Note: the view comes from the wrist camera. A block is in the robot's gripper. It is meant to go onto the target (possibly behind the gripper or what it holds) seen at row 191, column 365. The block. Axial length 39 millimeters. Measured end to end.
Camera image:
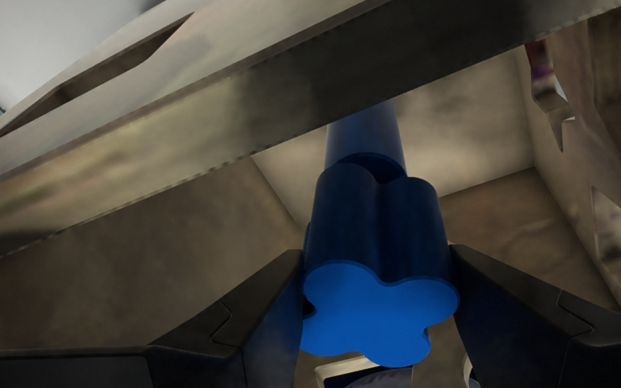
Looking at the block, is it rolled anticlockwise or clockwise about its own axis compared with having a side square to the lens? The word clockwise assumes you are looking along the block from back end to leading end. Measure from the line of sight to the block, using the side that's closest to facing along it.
clockwise
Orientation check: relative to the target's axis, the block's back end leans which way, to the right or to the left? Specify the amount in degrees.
1.7° left
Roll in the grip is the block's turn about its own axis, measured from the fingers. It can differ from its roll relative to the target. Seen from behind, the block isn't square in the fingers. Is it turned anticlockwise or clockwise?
clockwise
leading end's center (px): (368, 217)
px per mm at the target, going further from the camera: 2.4
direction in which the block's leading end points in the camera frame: [0.04, -0.64, 0.77]
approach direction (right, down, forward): [0.02, -0.65, 0.76]
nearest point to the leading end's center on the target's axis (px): (367, 216)
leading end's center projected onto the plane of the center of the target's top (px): (367, 192)
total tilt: 1.8°
